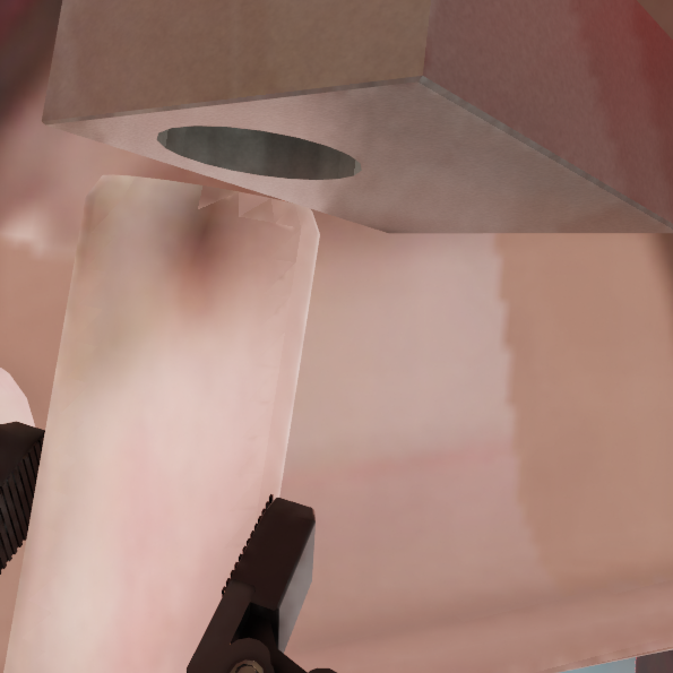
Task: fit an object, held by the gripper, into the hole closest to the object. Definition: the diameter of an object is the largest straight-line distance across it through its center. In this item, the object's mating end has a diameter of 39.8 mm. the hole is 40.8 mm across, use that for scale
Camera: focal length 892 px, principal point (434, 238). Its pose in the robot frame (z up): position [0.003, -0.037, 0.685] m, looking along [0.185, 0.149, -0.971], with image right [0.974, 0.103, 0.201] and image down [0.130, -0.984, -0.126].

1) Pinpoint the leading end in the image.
(209, 194)

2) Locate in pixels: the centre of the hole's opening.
(261, 155)

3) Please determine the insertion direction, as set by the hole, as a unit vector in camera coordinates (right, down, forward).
[0.10, -0.98, 0.15]

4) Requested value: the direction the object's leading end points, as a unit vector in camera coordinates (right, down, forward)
[0.14, -0.99, 0.06]

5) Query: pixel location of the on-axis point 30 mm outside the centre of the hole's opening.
(241, 304)

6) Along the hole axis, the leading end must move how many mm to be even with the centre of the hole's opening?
12.9 mm

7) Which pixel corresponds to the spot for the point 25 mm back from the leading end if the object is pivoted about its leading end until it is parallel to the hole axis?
(189, 338)

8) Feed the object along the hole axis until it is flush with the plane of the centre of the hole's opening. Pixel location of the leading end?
(220, 123)

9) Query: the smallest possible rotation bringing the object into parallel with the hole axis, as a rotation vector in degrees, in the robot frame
[-5, 0, 1]

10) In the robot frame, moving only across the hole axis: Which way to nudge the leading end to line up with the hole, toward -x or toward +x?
+x

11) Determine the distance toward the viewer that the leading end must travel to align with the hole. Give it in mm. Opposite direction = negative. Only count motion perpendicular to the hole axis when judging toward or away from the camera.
-20.9

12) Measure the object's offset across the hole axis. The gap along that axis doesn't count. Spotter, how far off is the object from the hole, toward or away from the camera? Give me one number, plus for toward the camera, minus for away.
+20.9 mm

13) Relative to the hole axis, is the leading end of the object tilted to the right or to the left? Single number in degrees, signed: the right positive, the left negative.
1

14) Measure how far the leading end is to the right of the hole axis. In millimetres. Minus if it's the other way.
-8.3

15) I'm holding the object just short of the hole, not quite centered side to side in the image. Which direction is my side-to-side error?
Leftward.

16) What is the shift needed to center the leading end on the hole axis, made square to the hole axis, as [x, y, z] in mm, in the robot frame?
[7.5, 0.0, -21.3]

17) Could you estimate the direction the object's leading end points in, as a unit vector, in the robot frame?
[0.02, 1.00, 0.10]

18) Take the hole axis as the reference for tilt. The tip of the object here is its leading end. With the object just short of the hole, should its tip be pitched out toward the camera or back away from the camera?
Back away from the camera

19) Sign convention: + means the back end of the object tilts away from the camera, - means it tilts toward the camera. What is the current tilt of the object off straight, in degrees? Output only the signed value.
+6
